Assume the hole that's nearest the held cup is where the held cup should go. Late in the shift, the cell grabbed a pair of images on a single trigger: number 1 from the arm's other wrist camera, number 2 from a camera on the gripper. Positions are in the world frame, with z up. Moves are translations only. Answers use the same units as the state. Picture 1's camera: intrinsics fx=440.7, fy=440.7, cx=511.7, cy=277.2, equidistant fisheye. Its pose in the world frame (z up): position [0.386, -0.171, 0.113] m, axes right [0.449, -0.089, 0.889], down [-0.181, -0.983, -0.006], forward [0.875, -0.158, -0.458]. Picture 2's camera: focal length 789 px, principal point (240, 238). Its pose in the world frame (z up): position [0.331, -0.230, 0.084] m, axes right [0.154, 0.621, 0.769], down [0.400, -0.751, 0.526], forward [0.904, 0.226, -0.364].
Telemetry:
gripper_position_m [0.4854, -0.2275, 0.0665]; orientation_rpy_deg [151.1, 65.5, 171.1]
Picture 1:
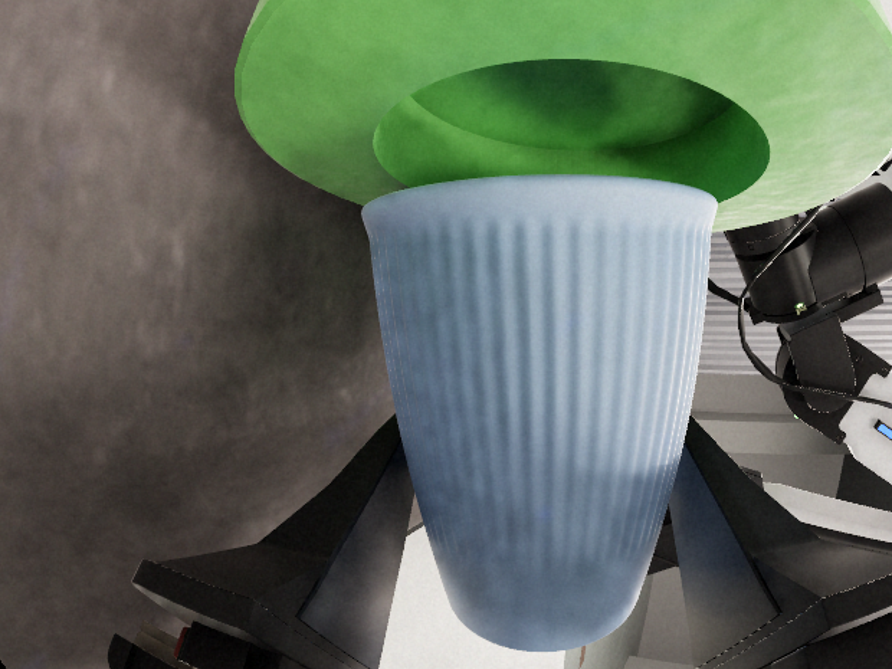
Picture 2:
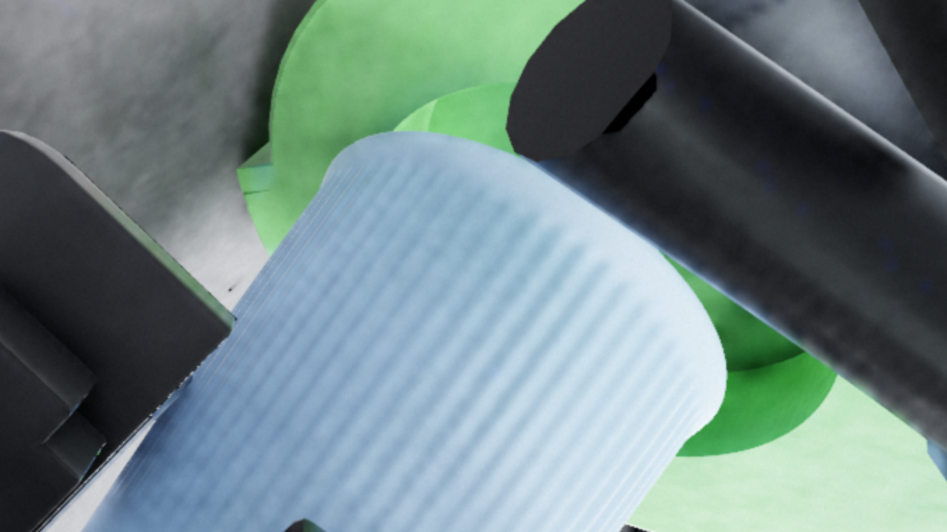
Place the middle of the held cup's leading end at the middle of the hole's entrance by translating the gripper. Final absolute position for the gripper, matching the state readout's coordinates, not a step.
[0.4845, -0.2198, 0.0756]
